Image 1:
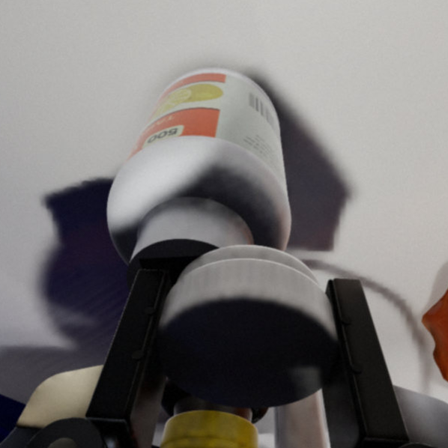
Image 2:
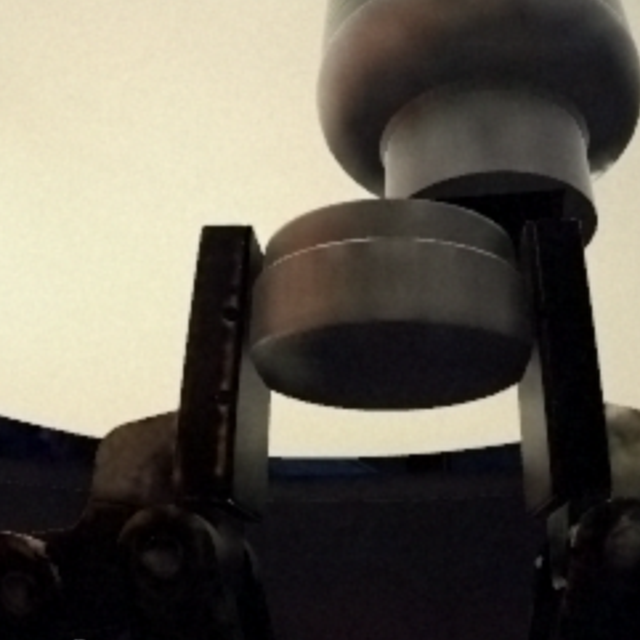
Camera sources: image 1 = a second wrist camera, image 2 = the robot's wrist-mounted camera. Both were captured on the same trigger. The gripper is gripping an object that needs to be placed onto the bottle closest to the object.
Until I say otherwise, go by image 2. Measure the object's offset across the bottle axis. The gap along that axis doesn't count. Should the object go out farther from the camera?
Yes

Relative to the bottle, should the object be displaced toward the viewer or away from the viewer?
Away from the viewer

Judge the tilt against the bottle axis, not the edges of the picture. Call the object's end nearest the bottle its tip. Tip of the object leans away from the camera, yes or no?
No

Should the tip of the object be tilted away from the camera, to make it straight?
Yes

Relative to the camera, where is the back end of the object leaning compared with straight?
Away from the camera

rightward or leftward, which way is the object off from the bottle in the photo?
leftward

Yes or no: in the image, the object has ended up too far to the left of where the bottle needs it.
Yes

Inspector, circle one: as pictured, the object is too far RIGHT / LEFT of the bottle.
Left
